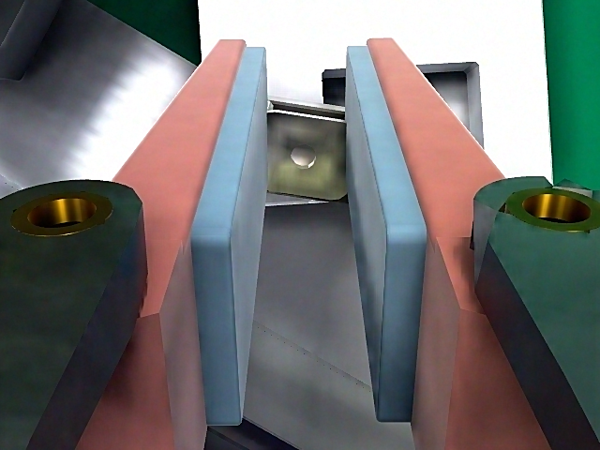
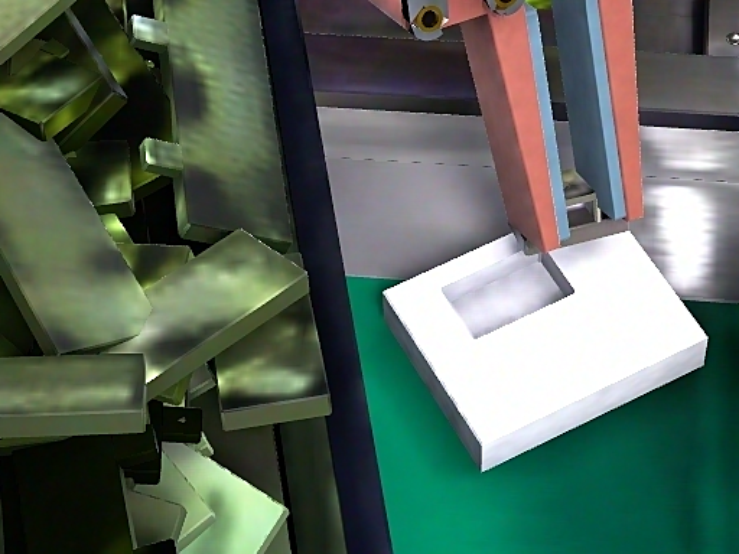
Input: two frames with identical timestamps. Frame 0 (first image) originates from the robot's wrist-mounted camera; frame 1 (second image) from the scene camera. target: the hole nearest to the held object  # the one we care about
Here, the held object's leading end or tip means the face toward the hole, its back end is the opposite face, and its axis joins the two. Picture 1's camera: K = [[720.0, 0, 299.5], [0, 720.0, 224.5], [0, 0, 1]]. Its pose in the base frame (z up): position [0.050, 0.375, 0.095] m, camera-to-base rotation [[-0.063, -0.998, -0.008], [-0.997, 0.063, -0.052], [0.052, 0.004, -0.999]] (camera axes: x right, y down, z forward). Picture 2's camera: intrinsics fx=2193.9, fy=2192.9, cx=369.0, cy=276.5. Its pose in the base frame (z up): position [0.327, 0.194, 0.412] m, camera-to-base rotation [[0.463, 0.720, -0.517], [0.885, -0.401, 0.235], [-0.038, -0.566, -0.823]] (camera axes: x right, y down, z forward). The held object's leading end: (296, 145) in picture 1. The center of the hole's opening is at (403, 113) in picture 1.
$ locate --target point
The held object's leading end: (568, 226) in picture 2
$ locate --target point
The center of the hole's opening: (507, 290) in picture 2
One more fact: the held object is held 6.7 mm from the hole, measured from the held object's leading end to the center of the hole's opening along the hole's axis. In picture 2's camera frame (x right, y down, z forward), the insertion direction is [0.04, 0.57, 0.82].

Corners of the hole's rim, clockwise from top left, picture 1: (321, 69), (478, 61), (484, 156), (327, 166)
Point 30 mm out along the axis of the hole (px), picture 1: (446, 80)
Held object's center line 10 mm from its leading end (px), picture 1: (295, 159)
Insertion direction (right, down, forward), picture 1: [-0.05, 0.00, 1.00]
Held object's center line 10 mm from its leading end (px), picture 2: (565, 193)
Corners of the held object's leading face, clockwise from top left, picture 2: (507, 222), (609, 197), (630, 230), (526, 256)
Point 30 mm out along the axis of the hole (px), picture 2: (509, 218)
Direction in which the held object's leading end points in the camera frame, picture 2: [0.12, 0.79, 0.60]
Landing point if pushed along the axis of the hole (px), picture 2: (567, 242)
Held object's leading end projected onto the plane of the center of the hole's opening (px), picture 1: (294, 149)
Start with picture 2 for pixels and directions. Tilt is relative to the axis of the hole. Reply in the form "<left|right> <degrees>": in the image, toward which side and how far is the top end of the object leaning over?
left 6
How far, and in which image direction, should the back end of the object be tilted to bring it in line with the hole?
6° to the right
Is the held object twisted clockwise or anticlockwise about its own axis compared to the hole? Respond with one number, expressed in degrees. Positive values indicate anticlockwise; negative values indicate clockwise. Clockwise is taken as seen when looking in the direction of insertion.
-12
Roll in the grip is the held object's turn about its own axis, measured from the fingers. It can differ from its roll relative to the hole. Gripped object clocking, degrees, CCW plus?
-9°
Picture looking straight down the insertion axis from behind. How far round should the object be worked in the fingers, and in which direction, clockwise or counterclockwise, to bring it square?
9° counterclockwise
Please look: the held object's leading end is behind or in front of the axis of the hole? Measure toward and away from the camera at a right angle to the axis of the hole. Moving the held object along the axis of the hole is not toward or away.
Behind
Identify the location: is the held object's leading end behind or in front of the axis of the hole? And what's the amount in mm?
Behind, 15.2 mm
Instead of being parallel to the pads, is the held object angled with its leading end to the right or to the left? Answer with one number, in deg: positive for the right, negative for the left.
0
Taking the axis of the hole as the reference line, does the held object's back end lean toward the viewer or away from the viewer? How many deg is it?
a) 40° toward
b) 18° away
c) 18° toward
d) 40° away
b
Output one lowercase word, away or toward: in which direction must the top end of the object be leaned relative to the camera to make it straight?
toward
